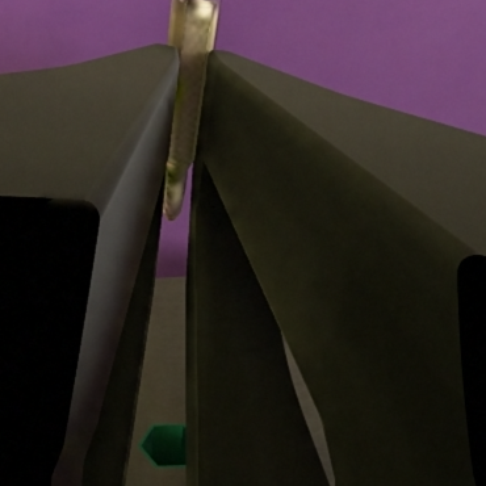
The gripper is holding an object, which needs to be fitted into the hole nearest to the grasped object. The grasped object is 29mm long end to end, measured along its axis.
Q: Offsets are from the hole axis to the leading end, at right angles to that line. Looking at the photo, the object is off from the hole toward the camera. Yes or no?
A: No

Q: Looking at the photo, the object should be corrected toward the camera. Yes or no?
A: Yes

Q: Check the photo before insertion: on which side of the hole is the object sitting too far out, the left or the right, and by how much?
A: The left, 2.7 mm

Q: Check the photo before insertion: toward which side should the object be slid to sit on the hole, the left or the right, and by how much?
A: The right, 2.7 mm

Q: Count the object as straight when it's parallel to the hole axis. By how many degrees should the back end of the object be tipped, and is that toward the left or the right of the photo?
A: 2°, toward the left.

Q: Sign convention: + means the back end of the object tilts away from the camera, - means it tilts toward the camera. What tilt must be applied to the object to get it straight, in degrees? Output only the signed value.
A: +13

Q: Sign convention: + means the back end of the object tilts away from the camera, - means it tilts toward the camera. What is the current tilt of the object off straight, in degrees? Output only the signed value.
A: -13

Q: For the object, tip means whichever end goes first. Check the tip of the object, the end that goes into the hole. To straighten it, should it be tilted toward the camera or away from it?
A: Toward the camera
